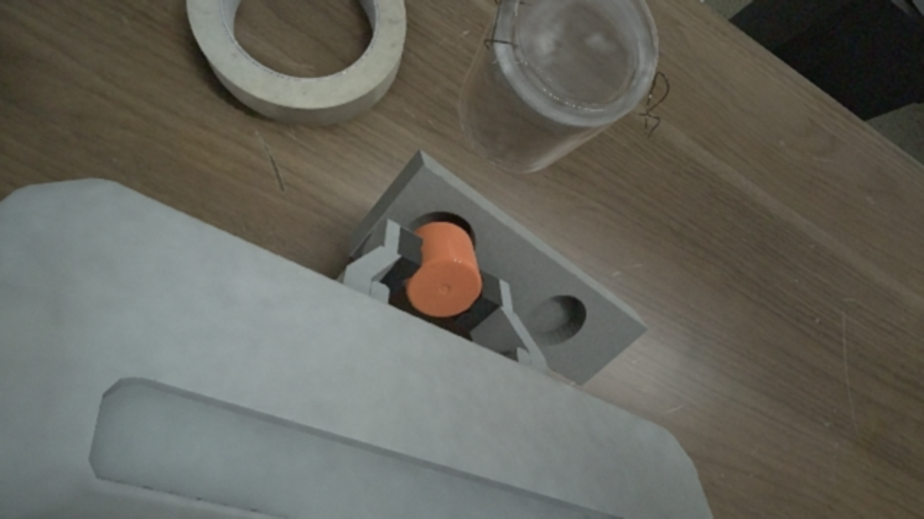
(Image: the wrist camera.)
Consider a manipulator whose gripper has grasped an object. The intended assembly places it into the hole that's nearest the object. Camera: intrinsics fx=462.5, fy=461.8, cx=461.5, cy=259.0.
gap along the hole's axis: 4 mm
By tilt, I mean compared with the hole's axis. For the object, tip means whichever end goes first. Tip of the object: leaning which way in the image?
Right
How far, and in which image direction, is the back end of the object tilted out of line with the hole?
4° to the left
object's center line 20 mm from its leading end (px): (443, 282)
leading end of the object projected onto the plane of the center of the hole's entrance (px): (437, 245)
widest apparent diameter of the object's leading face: 68 px
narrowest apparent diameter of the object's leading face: 56 px
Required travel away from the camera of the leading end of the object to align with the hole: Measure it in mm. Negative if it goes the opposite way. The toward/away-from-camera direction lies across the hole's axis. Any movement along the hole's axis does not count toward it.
0
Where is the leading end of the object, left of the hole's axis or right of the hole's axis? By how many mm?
0 mm
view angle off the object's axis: 34°
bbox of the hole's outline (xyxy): [399, 211, 475, 278]
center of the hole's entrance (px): (437, 246)
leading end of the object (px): (438, 251)
